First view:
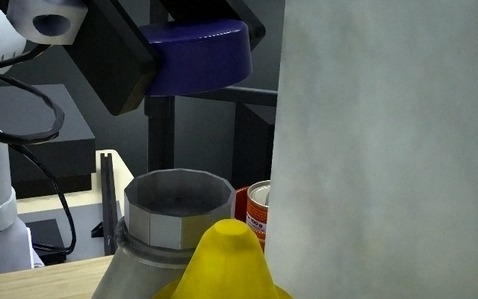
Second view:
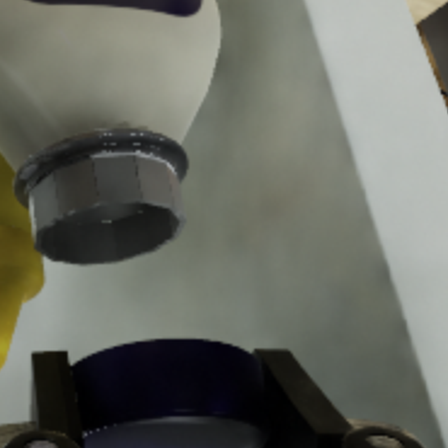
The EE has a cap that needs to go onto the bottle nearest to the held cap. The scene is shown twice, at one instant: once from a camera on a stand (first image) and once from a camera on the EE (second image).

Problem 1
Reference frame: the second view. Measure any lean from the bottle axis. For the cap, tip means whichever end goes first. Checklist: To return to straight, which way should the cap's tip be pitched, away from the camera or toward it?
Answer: The tip should be pitched 7° toward the camera.
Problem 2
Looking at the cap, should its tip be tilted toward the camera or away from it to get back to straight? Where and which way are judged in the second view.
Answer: toward
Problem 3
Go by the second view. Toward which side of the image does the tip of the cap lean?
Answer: Right
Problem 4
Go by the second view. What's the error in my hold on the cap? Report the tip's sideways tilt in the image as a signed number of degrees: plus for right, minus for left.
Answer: 4°
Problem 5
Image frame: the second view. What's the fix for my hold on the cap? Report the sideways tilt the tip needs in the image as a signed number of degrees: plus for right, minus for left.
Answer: -4°
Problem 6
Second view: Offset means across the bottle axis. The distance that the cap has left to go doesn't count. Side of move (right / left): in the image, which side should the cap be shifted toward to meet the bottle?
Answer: Left
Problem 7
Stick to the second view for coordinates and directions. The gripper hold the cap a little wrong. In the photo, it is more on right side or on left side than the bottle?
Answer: Right side
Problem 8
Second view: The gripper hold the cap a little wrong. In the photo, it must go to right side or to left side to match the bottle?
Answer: Left side
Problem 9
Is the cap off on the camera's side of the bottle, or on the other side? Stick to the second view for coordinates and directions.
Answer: the camera's side
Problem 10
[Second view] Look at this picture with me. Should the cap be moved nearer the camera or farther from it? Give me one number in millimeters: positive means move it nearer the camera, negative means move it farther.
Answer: -2.7 mm
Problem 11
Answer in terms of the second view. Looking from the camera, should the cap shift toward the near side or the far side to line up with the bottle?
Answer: Far side
